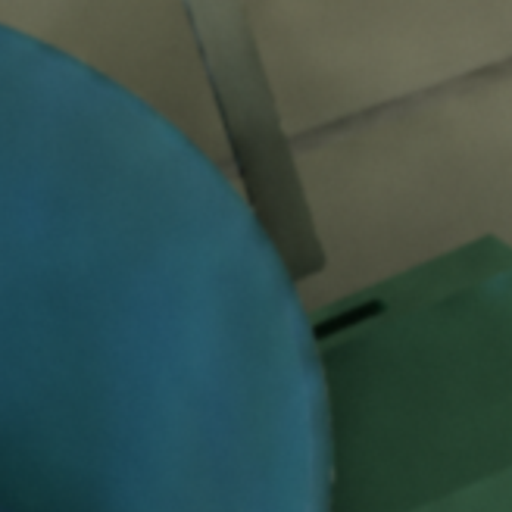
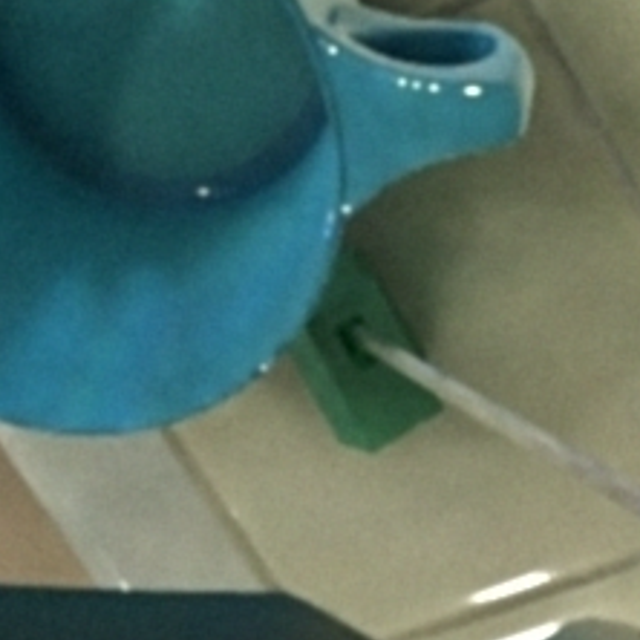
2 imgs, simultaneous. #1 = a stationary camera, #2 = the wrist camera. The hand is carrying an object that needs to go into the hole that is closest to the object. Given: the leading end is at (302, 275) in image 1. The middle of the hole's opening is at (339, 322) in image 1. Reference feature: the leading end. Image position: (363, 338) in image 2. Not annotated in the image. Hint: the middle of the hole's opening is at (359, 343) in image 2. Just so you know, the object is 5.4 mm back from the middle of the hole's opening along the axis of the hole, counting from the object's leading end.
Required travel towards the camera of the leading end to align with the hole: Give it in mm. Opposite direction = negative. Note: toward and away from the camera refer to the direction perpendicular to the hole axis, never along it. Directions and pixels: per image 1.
-0.8
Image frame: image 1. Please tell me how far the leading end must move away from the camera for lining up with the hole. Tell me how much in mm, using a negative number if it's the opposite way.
0.8
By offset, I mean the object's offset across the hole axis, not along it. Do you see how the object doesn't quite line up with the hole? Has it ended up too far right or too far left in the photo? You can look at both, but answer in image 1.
It's ended up too far left.
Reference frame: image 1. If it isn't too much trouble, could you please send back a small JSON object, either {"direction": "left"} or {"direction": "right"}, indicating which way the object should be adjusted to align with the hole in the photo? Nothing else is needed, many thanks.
{"direction": "right"}
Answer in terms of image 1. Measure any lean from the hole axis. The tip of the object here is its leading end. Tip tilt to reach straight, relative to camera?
7° toward the camera.
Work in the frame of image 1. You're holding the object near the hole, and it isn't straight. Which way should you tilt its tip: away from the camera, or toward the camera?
toward
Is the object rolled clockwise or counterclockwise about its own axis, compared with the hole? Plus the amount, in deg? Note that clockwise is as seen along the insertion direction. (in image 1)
counterclockwise, 7°
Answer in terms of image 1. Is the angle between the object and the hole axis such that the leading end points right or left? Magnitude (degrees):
left, 4°
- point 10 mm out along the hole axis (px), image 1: (300, 220)
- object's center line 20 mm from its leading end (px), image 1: (238, 71)
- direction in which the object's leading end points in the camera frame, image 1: [0.28, 0.90, 0.34]
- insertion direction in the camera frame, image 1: [0.35, 0.91, 0.22]
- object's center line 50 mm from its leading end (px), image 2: (462, 399)
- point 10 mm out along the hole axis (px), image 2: (381, 347)
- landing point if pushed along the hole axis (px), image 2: (351, 336)
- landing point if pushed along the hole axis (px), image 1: (324, 331)
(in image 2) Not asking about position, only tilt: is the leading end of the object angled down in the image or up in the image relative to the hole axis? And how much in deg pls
up, 7°
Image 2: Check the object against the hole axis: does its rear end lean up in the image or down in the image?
down
